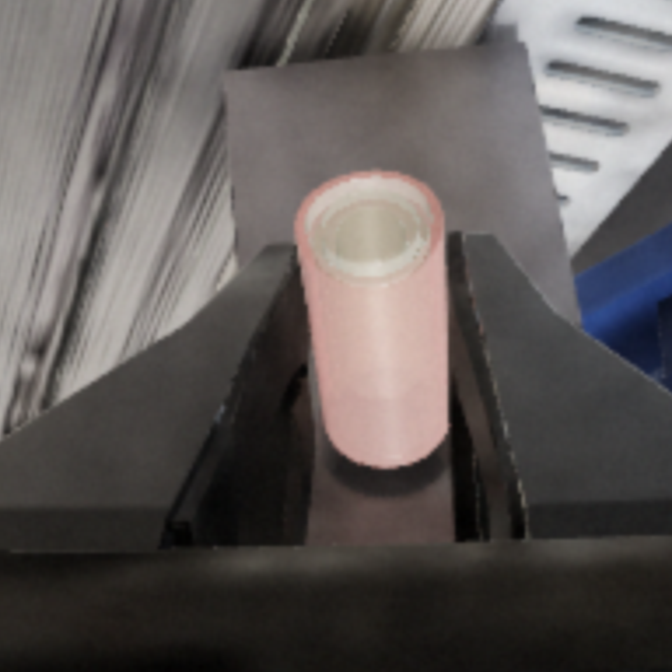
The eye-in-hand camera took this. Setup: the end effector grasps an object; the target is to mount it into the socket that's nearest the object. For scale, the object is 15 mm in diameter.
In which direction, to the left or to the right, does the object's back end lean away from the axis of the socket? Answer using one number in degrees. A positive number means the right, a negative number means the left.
-1.2
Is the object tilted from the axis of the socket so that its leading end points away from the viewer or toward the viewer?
Toward
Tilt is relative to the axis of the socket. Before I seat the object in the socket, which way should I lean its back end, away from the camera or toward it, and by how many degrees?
Toward the camera, by 7.0 degrees.
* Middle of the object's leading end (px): x=387, y=412
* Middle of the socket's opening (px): x=386, y=431
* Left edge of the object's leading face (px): x=323, y=416
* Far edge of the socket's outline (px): x=383, y=367
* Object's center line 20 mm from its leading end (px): x=377, y=312
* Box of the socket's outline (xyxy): [315, 367, 458, 497]
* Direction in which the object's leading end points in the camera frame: [0.04, 0.53, 0.85]
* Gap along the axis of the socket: 5 mm
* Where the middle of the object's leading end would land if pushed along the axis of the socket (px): x=388, y=429
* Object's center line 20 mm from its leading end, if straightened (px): x=383, y=332
